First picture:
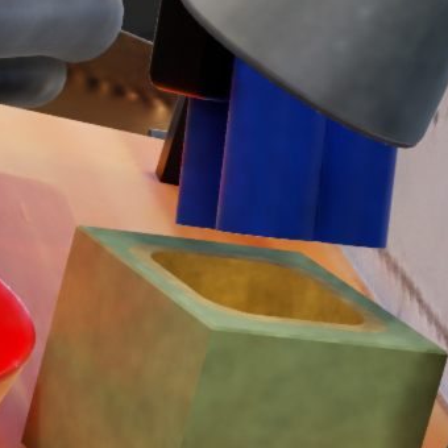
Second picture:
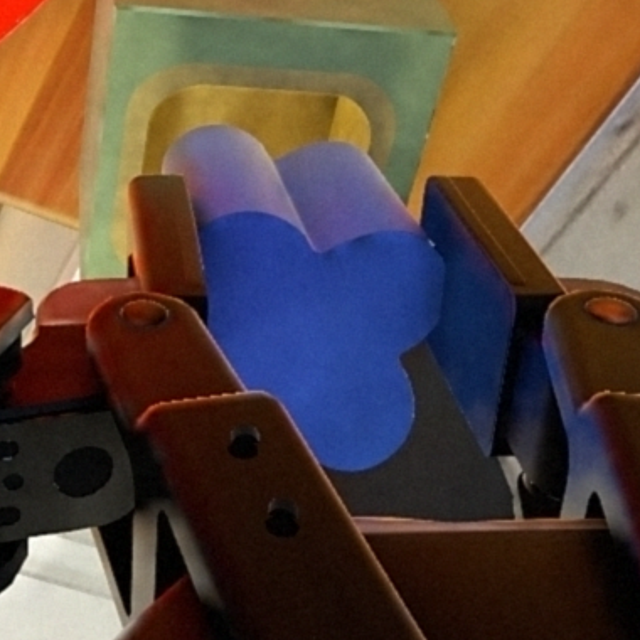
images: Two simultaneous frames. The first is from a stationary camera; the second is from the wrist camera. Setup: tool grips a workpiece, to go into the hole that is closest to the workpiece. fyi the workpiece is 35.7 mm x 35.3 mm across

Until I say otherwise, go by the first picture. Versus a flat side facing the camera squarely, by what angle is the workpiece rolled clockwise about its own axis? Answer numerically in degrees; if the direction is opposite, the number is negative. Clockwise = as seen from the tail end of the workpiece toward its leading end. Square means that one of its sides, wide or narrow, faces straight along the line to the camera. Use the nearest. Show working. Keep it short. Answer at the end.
Across its leading end, its midline runs from (200, 228) to (358, 244)
Square to the camera, that would run from (191, 226) to (369, 246)
So it's rolled about 28° counterclockwise
Final answer: -28
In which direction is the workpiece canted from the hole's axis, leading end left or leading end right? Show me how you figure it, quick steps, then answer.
Leading end at (280, 236)
20 mm back along its center line: (291, 135)
If it were straight, that would be at (306, 140)
The difference has a component of 15.6 px left
At about 5.1 px/mm, that's 15.6 / 5.1 = 3.1 mm
Its tail end leans asin(3.1 / 20) = 9° that way, so its leading end points right
Final answer: Right
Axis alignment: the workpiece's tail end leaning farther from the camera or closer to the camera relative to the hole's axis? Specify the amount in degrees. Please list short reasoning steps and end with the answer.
If it were straight, the workpiece would be seen about 77° from end-on
It's seen about 89° from end-on
Its tail end leans 89 - 77 = 12° farther from the camera, so its leading end points closer to the camera
Final answer: Farther, 12°
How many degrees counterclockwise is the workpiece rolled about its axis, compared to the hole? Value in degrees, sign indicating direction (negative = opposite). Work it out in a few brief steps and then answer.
Across its leading end, its midline runs from (200, 228) to (358, 244)
Matched to the hole, that would run from (203, 229) to (355, 243)
So it's rolled about 4° clockwise
Final answer: -4
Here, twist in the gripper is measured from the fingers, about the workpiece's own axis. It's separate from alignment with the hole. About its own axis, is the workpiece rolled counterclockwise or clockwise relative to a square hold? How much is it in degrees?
Clockwise, 9°
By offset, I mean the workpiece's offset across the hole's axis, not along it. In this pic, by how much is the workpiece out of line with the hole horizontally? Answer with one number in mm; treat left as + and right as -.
-1.6 mm
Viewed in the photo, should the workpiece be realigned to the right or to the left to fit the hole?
Left
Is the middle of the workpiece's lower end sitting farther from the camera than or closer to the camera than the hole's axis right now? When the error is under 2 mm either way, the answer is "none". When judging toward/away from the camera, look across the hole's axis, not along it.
none
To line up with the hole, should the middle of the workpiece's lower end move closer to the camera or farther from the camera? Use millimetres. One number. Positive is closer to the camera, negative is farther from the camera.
-1.6
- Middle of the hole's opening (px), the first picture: (257, 287)
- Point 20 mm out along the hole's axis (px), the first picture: (283, 192)
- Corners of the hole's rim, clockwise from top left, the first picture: (135, 247), (291, 265), (381, 328), (221, 311)
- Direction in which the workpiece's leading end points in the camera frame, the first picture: [-0.11, 0.99, 0.04]
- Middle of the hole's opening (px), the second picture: (249, 185)
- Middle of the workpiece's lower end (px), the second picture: (259, 236)
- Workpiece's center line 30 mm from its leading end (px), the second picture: (288, 315)
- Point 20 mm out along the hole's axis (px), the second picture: (264, 256)
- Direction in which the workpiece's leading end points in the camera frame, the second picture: [-0.02, -0.34, 0.94]
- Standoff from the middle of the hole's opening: 11.6 mm
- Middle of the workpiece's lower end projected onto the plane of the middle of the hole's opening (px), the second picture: (250, 196)
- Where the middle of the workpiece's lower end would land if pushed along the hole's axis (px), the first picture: (265, 291)
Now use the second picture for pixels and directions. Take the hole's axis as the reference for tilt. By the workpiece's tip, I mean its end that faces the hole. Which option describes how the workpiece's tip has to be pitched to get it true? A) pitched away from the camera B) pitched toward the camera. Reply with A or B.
B
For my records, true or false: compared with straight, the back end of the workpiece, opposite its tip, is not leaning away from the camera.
True
